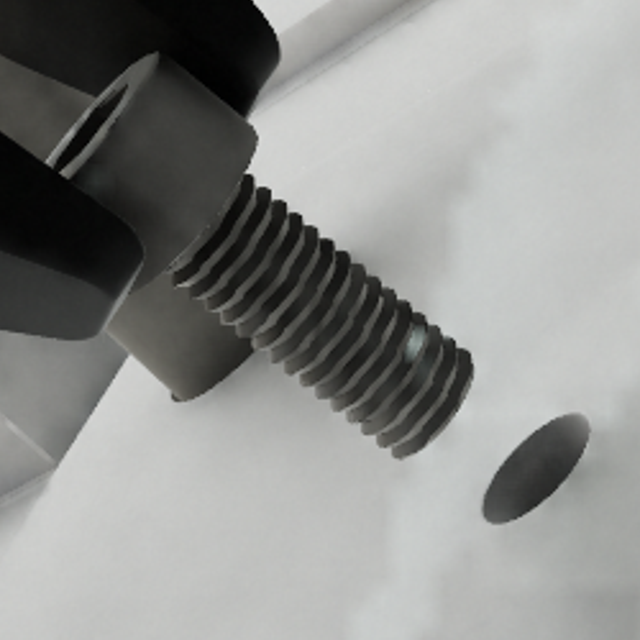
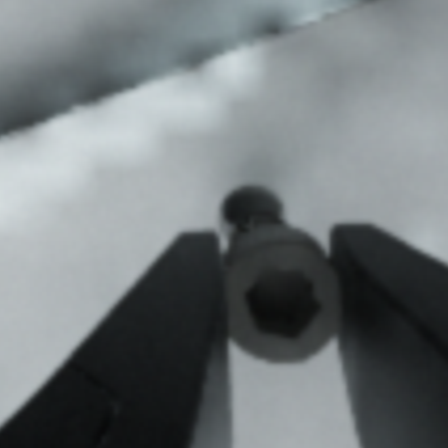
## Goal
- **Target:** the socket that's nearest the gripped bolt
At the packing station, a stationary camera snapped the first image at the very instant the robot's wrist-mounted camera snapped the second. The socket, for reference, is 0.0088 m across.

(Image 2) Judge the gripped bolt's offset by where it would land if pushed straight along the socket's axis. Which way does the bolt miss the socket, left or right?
right
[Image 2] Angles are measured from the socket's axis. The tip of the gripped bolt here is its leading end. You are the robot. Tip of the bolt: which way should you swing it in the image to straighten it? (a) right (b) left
a
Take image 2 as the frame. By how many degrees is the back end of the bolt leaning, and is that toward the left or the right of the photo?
4°, toward the right.
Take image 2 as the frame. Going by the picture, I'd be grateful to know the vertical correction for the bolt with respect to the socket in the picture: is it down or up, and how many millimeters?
Up, 2.0 mm
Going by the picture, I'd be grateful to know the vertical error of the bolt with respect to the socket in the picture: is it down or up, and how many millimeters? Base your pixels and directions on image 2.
Down, 2.0 mm
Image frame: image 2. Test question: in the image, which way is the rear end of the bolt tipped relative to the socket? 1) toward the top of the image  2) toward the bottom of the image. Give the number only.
2
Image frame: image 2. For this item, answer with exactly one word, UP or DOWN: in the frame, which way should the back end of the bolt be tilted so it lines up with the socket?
UP
